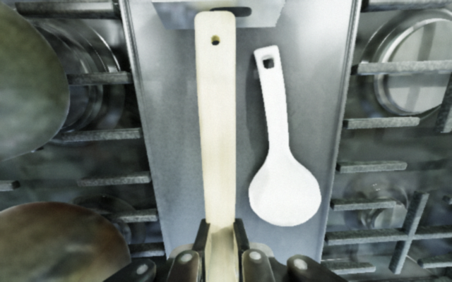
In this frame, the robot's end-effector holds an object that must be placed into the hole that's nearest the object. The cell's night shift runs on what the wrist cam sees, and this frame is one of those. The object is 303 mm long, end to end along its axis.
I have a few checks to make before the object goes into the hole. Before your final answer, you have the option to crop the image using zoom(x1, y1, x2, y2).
zoom(90, 0, 320, 230)
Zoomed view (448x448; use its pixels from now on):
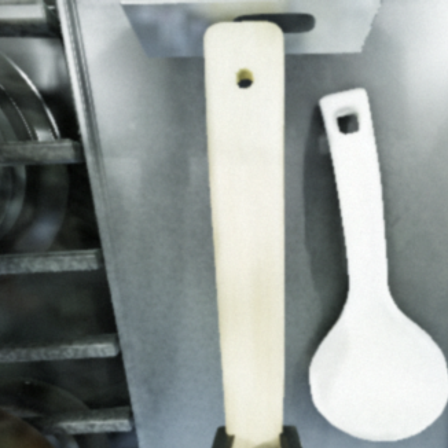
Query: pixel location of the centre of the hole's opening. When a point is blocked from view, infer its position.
(274, 23)
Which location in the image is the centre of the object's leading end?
(243, 27)
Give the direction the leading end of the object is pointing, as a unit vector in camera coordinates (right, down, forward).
[-0.03, -1.00, -0.06]
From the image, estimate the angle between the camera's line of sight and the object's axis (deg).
53°
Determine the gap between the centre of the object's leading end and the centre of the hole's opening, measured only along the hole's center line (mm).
2 mm
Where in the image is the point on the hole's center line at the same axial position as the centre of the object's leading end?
(274, 29)
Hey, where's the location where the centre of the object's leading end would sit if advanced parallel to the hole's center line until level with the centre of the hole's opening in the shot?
(243, 22)
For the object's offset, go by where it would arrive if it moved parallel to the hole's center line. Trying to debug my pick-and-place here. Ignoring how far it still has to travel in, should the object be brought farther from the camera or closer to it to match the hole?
Farther
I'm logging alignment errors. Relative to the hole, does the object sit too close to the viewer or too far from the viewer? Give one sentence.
It sits too close to the viewer.
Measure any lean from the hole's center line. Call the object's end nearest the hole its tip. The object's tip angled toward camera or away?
toward
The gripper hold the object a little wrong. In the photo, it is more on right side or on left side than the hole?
Left side
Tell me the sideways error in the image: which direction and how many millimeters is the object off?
Left, 10 mm
